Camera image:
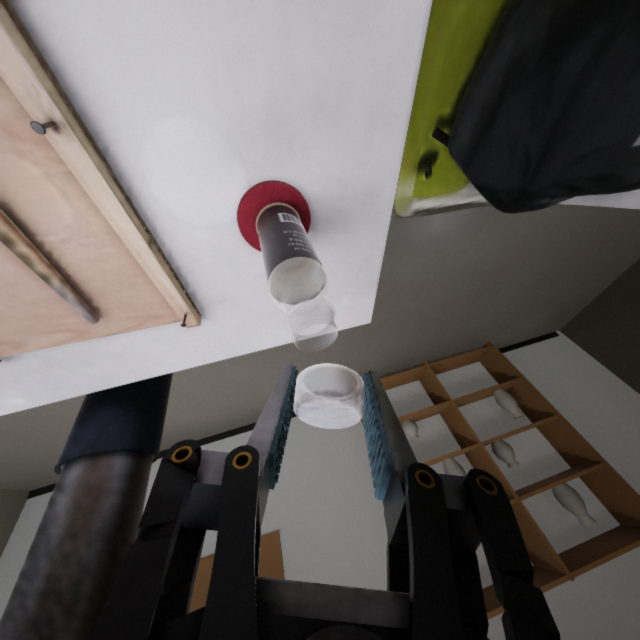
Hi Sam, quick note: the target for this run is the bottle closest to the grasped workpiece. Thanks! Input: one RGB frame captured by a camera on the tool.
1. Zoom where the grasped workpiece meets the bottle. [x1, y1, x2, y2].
[230, 300, 380, 450]
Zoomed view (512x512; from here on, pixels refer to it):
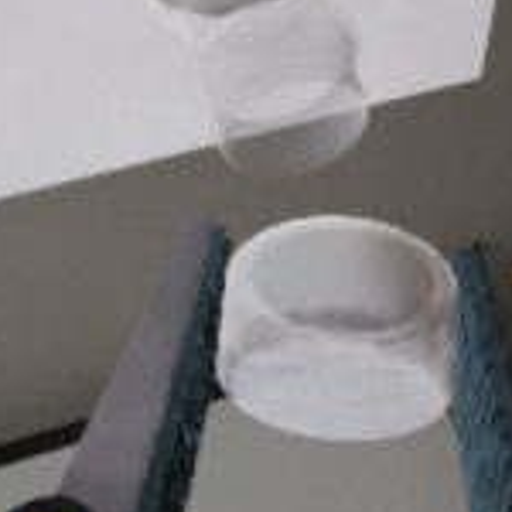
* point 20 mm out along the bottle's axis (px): (318, 198)

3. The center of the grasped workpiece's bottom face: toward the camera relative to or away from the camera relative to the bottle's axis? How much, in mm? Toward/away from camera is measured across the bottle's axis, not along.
away, 1.4 mm

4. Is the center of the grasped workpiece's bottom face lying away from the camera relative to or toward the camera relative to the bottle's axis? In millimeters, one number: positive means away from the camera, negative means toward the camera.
1.4
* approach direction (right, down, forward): [-0.27, -0.72, 0.64]
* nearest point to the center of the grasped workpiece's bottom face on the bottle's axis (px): (345, 279)
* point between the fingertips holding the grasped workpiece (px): (339, 286)
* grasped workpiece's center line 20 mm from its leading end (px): (334, 390)

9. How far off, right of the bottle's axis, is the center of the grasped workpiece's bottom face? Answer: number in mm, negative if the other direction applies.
-1.1

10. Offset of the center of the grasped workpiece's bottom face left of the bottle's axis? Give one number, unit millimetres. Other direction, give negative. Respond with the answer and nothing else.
1.1
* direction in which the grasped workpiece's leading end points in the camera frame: [0.09, -0.66, 0.75]
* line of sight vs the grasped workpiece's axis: 57°

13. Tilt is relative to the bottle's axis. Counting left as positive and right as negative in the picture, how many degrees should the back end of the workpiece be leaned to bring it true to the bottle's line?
-19°

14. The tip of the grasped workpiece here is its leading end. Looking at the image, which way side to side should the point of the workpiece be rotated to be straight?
Left
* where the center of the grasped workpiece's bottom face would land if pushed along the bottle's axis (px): (289, 126)
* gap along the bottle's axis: 37.8 mm
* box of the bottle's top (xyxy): [216, 67, 366, 168]
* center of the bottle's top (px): (292, 121)
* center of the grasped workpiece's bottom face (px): (341, 284)
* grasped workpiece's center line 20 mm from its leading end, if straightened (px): (376, 392)

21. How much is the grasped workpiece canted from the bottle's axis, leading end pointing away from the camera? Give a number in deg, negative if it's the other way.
11
